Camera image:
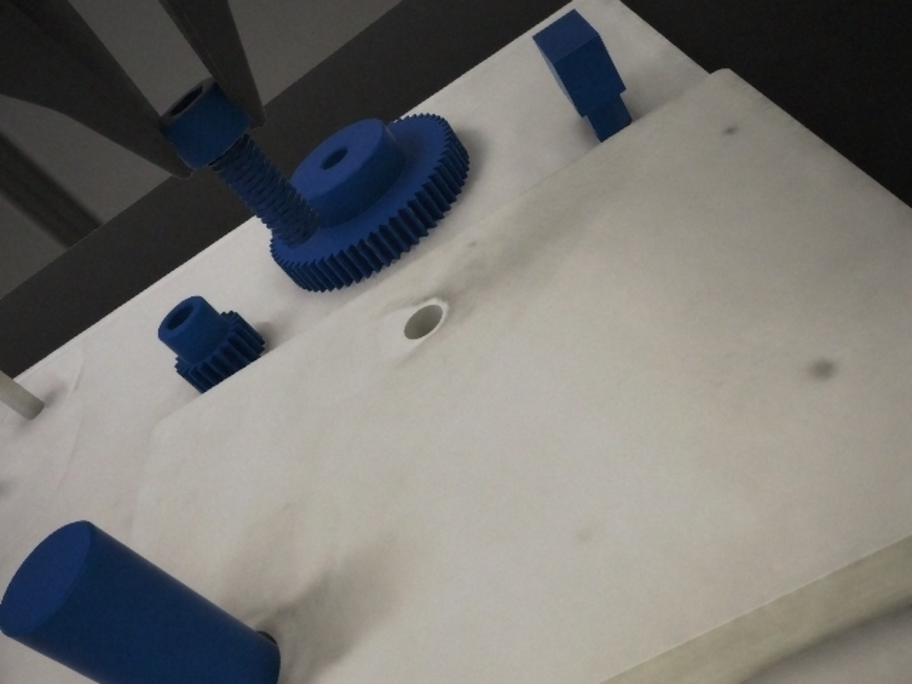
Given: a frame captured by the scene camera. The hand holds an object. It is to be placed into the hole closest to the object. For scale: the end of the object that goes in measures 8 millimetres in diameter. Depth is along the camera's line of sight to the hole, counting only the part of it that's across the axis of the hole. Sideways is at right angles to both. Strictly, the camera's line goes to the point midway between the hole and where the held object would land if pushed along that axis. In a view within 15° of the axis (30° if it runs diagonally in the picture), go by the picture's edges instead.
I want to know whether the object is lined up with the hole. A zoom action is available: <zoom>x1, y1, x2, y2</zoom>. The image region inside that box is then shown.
<zoom>120, 40, 540, 460</zoom>
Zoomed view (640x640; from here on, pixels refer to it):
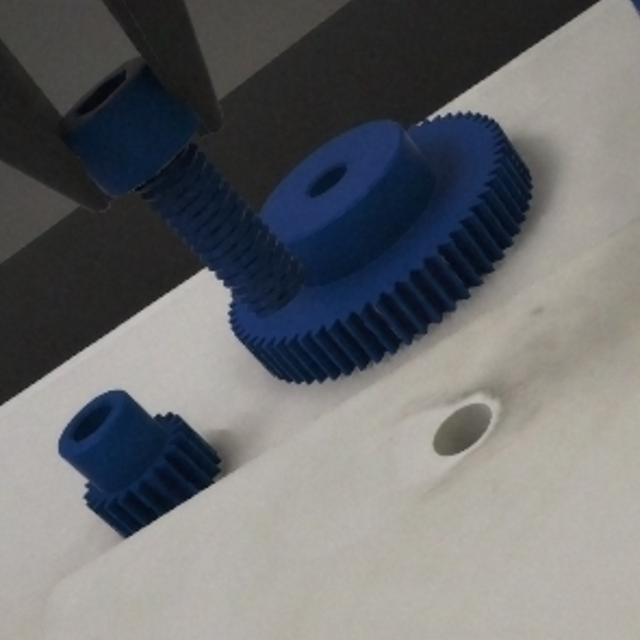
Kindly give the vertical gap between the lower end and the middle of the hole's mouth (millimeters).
32
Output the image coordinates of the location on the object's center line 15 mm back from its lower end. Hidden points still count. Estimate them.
x=187, y=192
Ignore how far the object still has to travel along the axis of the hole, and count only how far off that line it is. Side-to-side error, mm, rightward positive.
-6 mm
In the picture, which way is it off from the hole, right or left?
left
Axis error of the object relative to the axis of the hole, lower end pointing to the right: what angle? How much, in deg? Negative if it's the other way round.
1
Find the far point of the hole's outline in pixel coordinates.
x=449, y=415
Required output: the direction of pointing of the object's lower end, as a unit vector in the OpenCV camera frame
[0.54, 0.63, 0.55]
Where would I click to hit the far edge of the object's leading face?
x=271, y=282
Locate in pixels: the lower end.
x=279, y=292
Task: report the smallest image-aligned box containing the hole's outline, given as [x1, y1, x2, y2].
[432, 402, 490, 454]
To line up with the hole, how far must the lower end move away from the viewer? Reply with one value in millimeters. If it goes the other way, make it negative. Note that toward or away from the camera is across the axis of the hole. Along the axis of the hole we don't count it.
4
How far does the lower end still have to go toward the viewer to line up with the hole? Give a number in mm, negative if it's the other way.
-4
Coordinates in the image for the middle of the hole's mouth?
x=461, y=428
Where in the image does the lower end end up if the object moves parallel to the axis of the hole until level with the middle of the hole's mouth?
x=437, y=471
